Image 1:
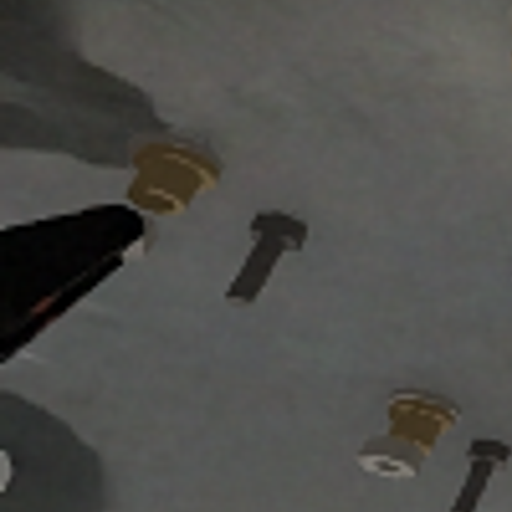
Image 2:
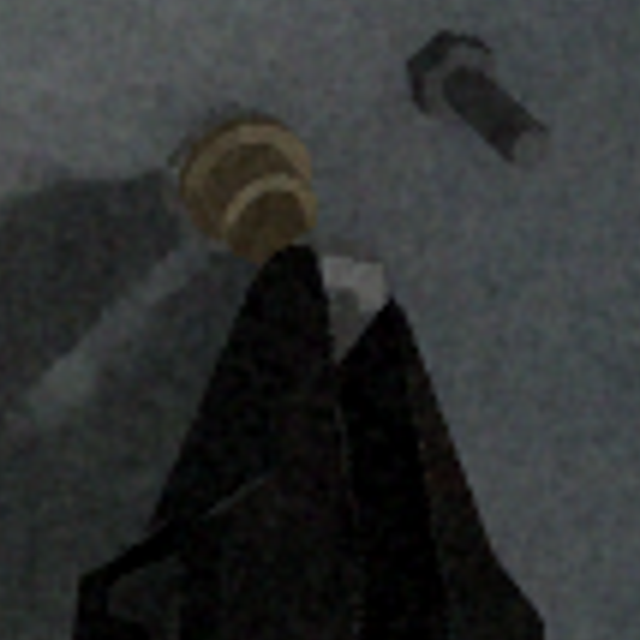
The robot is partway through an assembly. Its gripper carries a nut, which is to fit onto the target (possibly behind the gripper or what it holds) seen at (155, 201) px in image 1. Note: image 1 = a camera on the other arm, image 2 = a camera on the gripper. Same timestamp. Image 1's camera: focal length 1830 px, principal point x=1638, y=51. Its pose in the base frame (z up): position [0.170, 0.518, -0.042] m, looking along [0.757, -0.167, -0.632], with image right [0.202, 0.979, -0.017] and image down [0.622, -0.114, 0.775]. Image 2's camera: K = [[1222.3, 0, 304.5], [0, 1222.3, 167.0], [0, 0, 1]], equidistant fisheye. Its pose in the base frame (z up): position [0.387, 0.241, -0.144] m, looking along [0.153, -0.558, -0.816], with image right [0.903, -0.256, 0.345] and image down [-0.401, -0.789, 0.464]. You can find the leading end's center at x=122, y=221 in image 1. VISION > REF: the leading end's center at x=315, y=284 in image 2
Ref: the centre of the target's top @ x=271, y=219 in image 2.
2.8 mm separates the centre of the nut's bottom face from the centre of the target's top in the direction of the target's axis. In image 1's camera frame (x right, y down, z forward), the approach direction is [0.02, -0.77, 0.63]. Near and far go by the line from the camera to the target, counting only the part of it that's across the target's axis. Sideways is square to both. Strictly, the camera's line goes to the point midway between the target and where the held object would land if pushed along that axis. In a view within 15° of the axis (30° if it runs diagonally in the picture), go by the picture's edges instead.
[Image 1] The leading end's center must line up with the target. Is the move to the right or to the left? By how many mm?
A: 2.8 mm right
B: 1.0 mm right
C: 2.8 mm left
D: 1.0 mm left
A
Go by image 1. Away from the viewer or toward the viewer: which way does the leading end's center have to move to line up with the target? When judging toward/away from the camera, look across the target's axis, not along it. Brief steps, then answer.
Image 1: leading end at x=122, y=221, target at x=155, y=201
Image 2: leading end at x=315, y=284, target at x=271, y=219
Let g be the gap along the axis, d the offset away from image 1's camera, and s the offset to the right in image 1
s ≈ -2.8 mm
In image 1 it looks 5.6 mm out along the axis: 0.9 g + 0.43 d = 5.6
In image 2 it looks 7.9 mm out along the axis: 0.59 g + 0.74 d - 0.31 s = 7.9
Solving: g = 2.7 mm, d = 7.3 mm
Final answer: Toward
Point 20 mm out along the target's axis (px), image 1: x=99, y=289
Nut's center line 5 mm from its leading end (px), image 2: x=332, y=310
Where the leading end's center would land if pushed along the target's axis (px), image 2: x=306, y=270
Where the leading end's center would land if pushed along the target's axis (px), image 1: x=129, y=210
